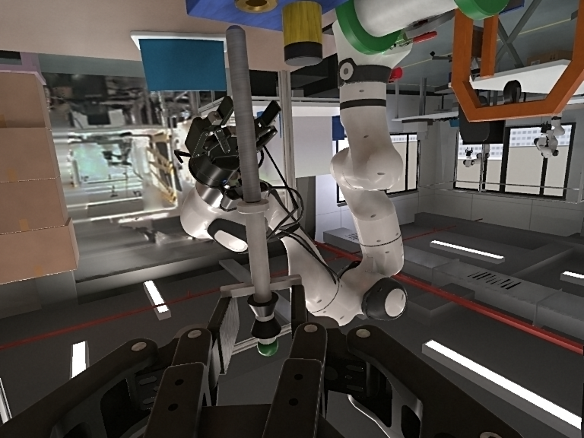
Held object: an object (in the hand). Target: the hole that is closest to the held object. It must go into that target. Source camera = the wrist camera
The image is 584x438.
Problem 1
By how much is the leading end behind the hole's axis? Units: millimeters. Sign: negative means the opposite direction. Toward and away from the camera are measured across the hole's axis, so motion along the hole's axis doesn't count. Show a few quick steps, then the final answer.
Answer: Leading end at [234, 26], hole at [256, 4]
Gap along the axis ≈ 7.0 mm
Pushed straight in, it lands at [233, 7]
Its miss has a component of 2.4 px away from the viewer
Scale that way ≈ 1.06 px/mm
Offset = 2.4 / 1.06 = 2.3 mm
So: +2.3
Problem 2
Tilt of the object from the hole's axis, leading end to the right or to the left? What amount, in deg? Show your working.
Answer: Leading end at [234, 26]
50 mm back along its center line: [247, 152]
If it were straight, that would be at [245, 153]
The difference has a component of 2.7 px to the right
At about 2.29 px/mm, that's 2.7 / 2.29 = 1.2 mm
Its tail end leans asin(1.2 / 50) = 1° that way, so its leading end points to the left
So: 1° left
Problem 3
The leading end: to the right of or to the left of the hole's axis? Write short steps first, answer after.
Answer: Leading end at [234, 26], hole at [256, 4]
Gap along the axis ≈ 7.0 mm
Pushed straight in, it lands at [233, 7]
Its miss has a component of 23.6 px to the left
Scale that way ≈ 2.54 px/mm
Offset = 23.6 / 2.54 = 9.3 mm
So: left
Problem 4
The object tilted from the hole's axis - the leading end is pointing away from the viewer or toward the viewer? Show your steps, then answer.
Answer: If it were straight, the object would be seen about 72° from end-on
It's seen about 74° from end-on
Its tail end leans 74 - 72 = 2° away from the viewer, so its leading end points toward the viewer
So: toward
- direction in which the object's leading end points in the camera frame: [-0.07, -0.97, -0.25]
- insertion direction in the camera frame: [-0.05, -0.97, -0.22]
